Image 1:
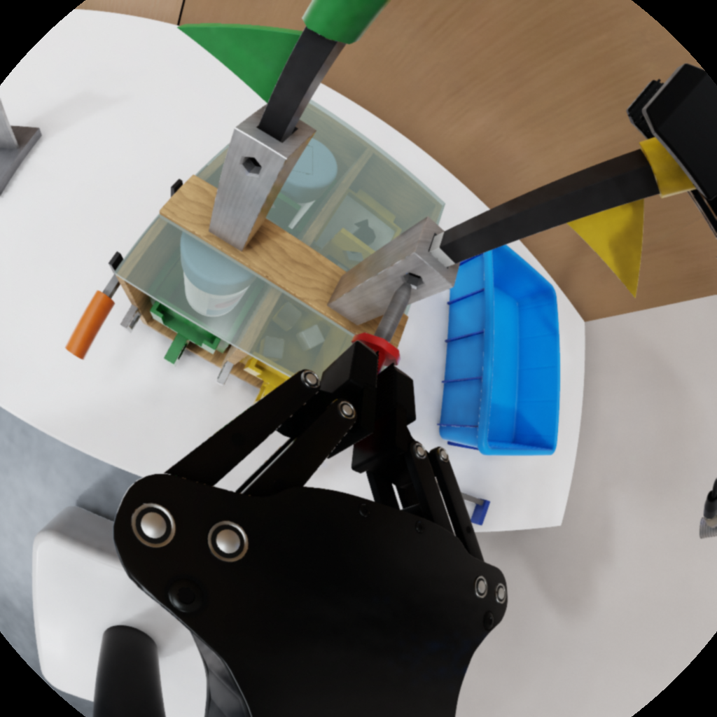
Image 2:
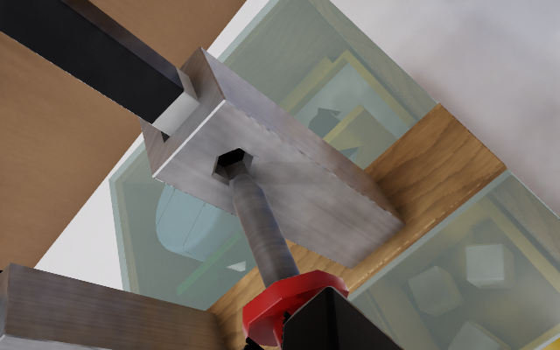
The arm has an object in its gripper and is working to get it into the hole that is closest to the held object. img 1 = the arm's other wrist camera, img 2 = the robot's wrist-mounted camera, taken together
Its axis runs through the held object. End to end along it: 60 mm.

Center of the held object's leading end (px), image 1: [407, 284]
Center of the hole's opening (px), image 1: [412, 280]
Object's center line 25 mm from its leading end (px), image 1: [380, 341]
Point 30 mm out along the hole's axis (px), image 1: [386, 351]
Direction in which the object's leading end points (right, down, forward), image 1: [0.43, -0.85, 0.30]
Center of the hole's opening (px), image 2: [235, 166]
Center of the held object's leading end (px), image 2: [240, 178]
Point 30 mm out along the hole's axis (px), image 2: [290, 296]
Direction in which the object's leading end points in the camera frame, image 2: [-0.34, -0.70, 0.63]
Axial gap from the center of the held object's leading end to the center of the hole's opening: 2 mm
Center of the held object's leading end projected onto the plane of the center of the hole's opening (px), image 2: [237, 172]
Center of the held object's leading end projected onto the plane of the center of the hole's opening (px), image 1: [409, 281]

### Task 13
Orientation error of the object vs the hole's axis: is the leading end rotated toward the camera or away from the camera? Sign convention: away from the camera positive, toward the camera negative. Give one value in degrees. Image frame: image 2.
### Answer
-5

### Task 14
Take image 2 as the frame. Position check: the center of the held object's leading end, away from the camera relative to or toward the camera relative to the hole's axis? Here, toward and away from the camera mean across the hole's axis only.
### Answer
Away

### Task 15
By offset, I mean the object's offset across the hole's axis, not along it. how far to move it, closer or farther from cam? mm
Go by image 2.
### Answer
closer, 2 mm
